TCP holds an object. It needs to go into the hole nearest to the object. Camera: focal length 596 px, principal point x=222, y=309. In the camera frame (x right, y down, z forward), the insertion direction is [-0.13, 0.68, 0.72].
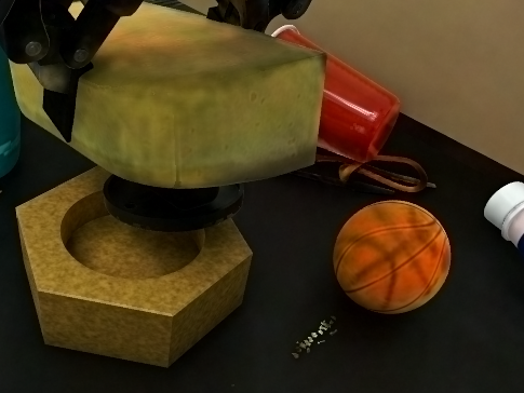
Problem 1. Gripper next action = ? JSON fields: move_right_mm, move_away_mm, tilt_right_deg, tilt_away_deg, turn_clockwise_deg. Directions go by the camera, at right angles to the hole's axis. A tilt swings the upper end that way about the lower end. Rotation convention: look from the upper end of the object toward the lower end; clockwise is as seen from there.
{"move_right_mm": -19.2, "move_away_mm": -10.5, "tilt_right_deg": 6, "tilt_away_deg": -10, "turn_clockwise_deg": 0}

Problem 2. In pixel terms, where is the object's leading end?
x=174, y=198

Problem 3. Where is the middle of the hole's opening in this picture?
x=134, y=229

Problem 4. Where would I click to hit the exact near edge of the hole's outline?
x=129, y=278

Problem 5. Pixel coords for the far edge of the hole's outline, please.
x=137, y=187

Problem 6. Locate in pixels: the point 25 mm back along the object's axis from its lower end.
x=172, y=150

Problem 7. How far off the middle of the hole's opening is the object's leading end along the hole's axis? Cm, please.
1.31 cm

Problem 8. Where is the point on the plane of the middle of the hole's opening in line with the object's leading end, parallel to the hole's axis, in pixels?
x=172, y=219

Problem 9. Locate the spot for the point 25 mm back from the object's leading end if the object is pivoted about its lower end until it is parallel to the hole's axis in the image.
x=178, y=155
